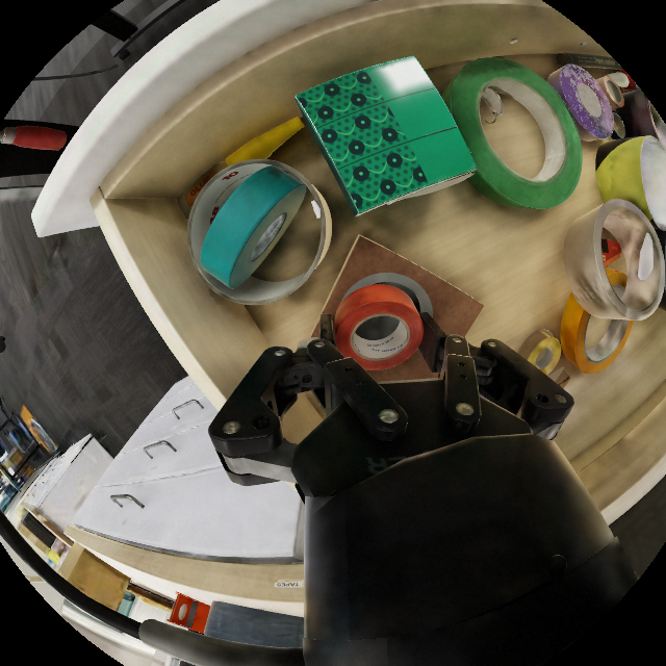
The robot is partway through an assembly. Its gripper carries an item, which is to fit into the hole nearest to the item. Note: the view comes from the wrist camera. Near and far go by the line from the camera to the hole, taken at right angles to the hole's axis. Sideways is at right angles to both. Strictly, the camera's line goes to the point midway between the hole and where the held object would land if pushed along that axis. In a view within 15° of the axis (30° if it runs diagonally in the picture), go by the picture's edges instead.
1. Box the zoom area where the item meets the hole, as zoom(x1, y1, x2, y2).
zoom(290, 250, 450, 410)
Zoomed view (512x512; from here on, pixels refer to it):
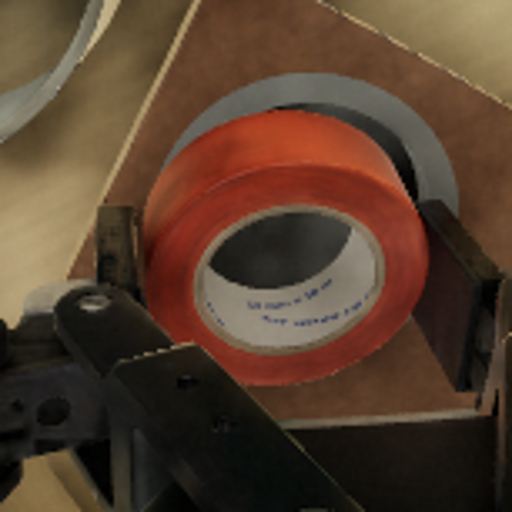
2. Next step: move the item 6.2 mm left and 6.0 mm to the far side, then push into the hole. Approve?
No. That move goes the wrong way. Swing the item's tail end 14° to the near side, pivoting on its leading end. Move the item 6.2 mm right and 6.0 mm to the far side. Then slide it straight in.
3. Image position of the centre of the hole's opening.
(307, 228)
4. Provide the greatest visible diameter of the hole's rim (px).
256
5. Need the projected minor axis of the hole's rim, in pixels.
234
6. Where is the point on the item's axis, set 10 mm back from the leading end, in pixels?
(282, 256)
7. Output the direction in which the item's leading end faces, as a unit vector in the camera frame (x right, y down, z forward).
[-0.02, -0.61, 0.79]
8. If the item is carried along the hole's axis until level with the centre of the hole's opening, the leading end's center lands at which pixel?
(271, 212)
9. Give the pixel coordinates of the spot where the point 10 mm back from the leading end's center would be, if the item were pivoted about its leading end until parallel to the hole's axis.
(280, 245)
